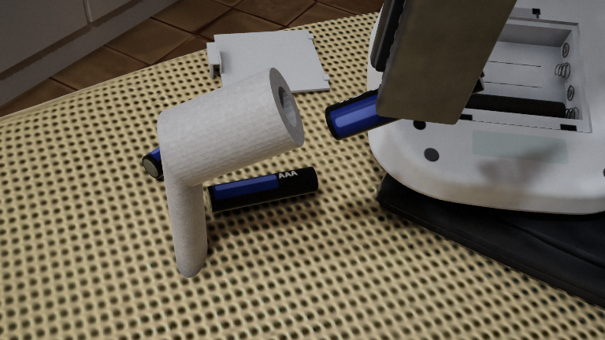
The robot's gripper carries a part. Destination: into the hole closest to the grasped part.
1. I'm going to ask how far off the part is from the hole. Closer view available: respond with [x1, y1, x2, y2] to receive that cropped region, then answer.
[250, 60, 400, 210]
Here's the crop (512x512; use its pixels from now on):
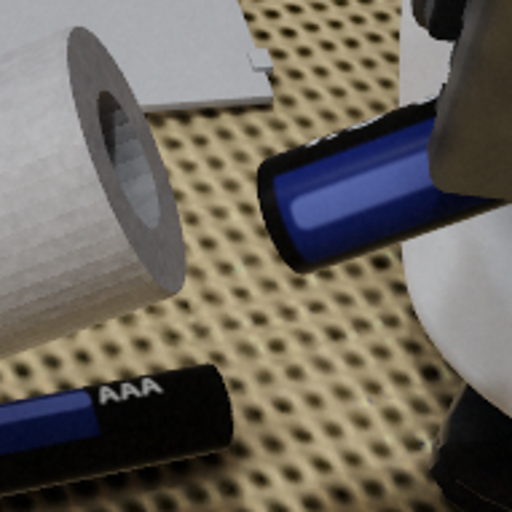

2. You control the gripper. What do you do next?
Tilt the part's rear end 9 degrees to the far side, pivoting on its leading end. Shift the part 9.4 mm toward the top of the picture. Then guide it straight in.

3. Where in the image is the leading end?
(279, 219)

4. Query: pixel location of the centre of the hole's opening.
(129, 159)

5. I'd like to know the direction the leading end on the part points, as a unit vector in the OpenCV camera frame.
[-0.87, 0.29, 0.40]

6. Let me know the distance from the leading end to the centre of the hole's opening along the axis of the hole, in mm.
10.4 mm

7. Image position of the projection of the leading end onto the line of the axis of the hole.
(240, 116)

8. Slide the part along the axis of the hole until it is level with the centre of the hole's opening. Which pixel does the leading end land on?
(168, 260)
